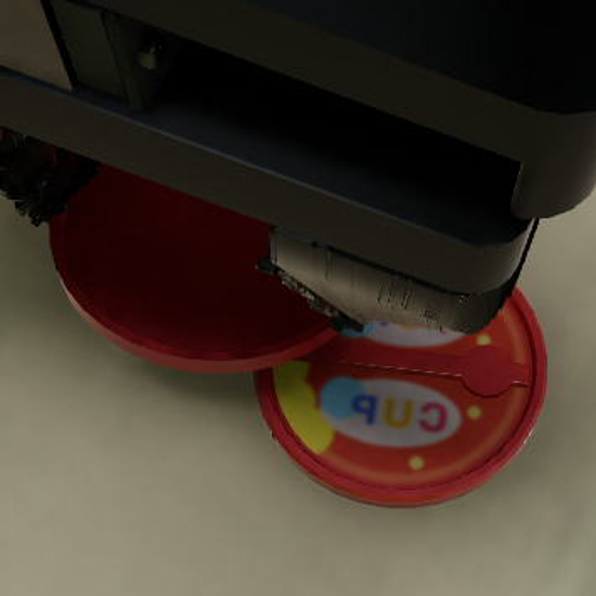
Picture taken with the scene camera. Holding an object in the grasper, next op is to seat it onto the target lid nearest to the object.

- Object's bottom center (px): (223, 241)
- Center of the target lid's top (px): (403, 359)
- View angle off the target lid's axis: 23°
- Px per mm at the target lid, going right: 5.9
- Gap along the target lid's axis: 12.0 mm

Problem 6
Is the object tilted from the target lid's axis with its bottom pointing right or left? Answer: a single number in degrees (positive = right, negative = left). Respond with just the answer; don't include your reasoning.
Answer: -5

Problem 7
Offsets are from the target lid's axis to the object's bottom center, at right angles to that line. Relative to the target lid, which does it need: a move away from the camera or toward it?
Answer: toward

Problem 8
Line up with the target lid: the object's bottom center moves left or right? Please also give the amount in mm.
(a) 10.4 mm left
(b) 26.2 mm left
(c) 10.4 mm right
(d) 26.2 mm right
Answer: d

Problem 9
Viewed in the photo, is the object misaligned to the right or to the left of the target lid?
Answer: Left

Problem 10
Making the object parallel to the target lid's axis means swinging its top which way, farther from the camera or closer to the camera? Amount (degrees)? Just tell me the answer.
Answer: 8° closer
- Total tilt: 9°
